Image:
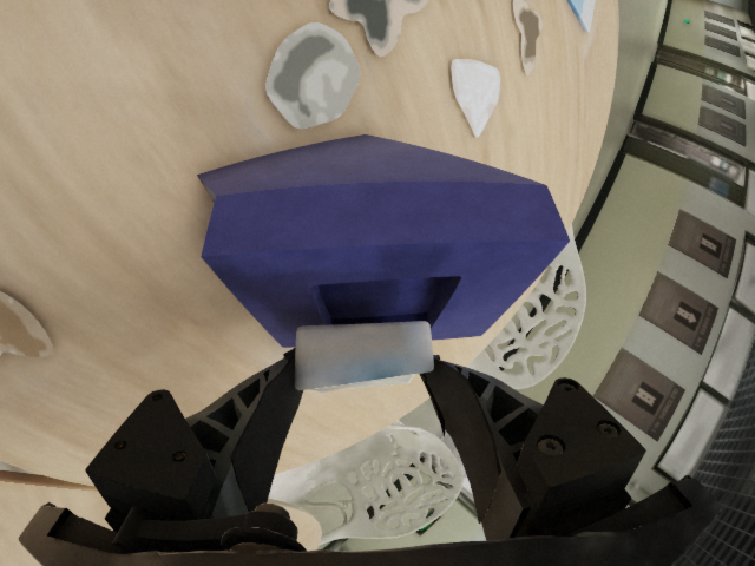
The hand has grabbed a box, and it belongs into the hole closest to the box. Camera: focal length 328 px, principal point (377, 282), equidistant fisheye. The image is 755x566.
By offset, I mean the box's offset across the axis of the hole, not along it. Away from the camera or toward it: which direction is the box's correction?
Toward the camera.
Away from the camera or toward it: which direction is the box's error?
Away from the camera.
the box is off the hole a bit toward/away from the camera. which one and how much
away, 13.3 mm
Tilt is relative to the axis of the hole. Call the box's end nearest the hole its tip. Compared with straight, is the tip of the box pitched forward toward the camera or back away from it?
The tip is pitched forward toward the camera.
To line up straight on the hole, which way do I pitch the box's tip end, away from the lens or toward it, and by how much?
Away from the lens, 4°
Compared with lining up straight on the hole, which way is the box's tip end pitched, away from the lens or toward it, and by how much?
Toward the lens, 4°
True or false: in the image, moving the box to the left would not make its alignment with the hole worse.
False
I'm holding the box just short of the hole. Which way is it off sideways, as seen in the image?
Left.
